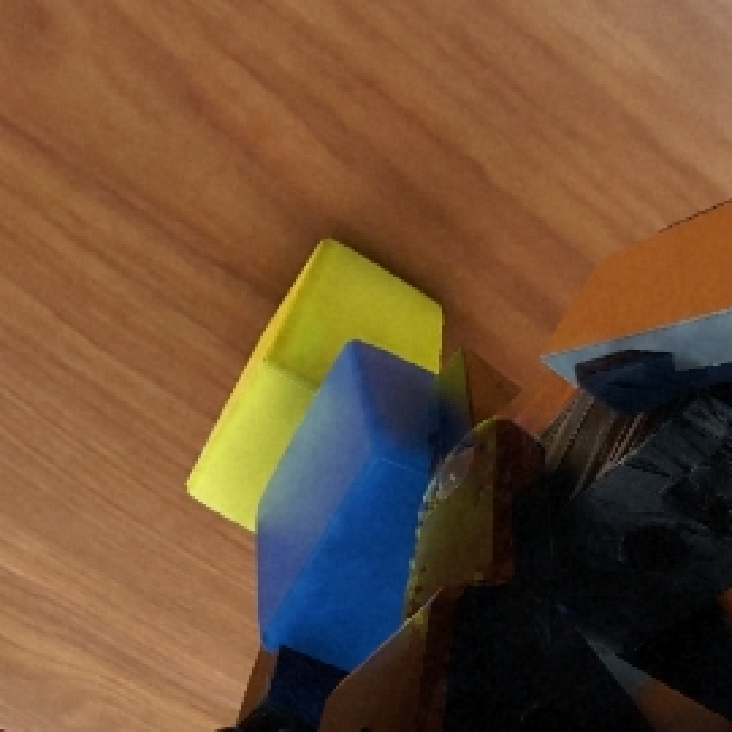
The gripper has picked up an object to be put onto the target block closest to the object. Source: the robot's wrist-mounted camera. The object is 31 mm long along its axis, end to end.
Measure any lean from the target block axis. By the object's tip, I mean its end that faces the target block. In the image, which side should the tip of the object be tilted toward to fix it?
Right

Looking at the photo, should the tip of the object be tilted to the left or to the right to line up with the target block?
To the right.

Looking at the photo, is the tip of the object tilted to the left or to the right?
To the left.

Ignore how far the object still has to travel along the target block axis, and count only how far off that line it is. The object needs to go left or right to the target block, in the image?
Left

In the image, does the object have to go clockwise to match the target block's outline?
Yes.

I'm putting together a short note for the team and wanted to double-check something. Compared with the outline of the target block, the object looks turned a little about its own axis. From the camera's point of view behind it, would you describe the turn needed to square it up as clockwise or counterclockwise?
Clockwise

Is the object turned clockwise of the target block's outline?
No.

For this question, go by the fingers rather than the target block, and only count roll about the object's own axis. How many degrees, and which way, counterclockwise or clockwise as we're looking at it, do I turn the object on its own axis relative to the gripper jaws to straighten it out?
8 degrees clockwise

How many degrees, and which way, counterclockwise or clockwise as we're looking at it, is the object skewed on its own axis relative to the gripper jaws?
8 degrees counterclockwise

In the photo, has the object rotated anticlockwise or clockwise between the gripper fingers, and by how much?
It has rotated 8° anticlockwise between the fingers.

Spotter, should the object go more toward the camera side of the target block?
No

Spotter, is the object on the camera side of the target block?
Yes

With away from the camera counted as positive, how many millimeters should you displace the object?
9.4 mm

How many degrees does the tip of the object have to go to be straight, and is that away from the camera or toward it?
5°, toward the camera

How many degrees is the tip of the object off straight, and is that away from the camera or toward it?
5°, away from the camera
